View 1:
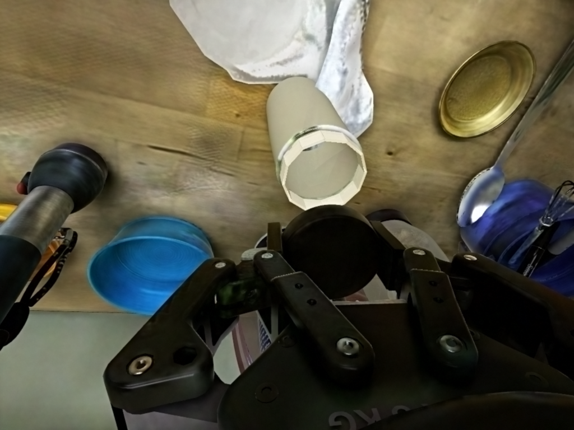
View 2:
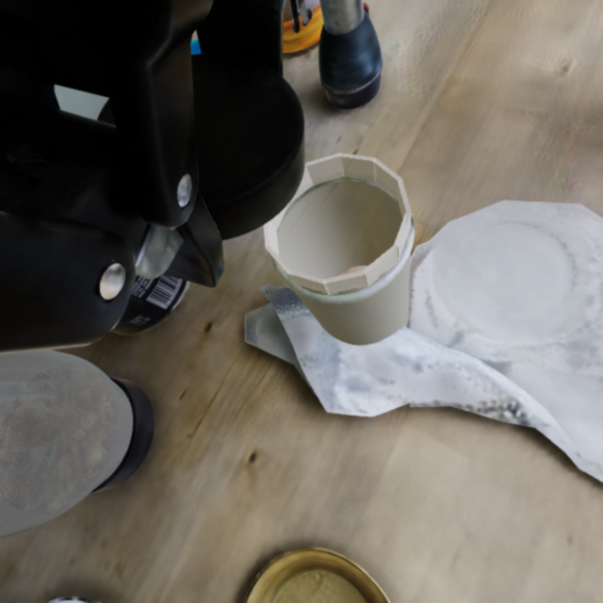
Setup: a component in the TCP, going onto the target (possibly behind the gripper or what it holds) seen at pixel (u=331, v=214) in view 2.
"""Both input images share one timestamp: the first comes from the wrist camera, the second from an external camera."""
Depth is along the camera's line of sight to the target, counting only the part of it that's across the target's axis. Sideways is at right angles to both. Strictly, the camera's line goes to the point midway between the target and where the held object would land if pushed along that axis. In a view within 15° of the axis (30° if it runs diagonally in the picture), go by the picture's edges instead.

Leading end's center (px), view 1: (327,247)
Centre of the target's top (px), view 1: (324,178)
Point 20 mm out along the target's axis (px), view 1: (335,201)
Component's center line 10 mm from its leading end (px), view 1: (330,257)
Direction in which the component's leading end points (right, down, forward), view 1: [-0.07, -0.44, 0.90]
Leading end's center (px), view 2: (213,162)
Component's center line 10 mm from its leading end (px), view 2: (202,132)
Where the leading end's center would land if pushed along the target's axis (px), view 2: (244,206)
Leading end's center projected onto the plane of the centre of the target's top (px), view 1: (318,221)
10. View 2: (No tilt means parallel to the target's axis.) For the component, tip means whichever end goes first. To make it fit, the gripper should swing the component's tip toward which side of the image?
Right
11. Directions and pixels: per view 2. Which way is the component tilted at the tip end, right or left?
Left
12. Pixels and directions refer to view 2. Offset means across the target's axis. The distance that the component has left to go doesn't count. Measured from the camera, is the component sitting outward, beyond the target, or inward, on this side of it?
Outward
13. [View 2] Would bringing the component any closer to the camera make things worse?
No
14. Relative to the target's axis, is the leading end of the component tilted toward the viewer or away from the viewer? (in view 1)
Away
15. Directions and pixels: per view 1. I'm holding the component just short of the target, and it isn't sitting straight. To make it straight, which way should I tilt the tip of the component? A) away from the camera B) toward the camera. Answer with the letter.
B
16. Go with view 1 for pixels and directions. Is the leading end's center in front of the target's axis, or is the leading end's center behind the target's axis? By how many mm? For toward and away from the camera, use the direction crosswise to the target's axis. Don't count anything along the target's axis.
27.4 mm behind
